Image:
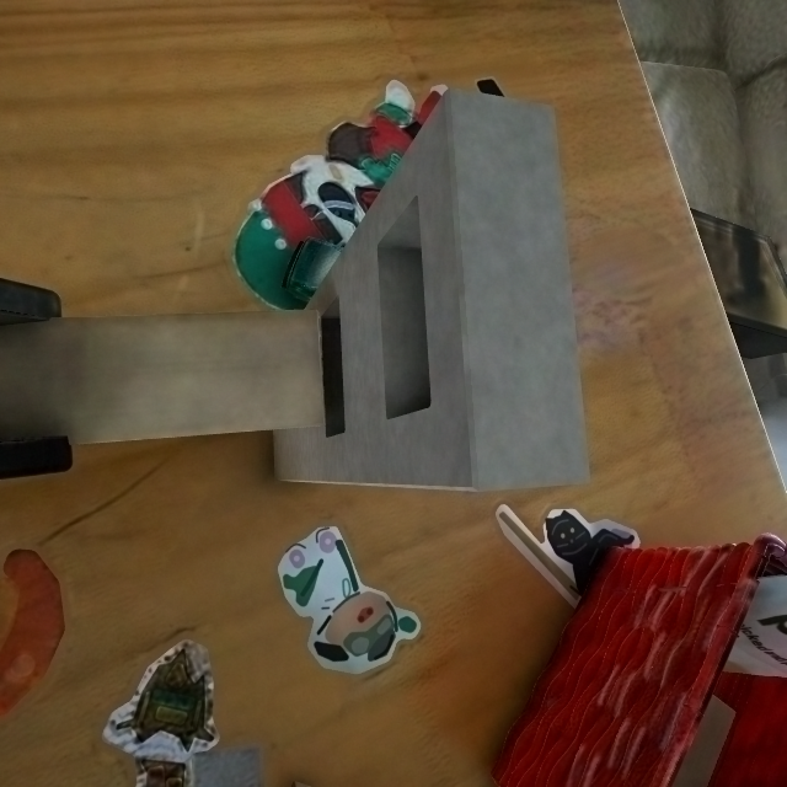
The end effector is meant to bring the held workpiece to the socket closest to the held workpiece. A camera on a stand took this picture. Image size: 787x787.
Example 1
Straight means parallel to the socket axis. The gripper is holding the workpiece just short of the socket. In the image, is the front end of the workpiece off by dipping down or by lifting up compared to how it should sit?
up
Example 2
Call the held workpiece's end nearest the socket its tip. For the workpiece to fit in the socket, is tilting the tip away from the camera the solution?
Yes
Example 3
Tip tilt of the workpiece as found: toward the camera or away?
As found, the tip is tilted 7° toward the camera.
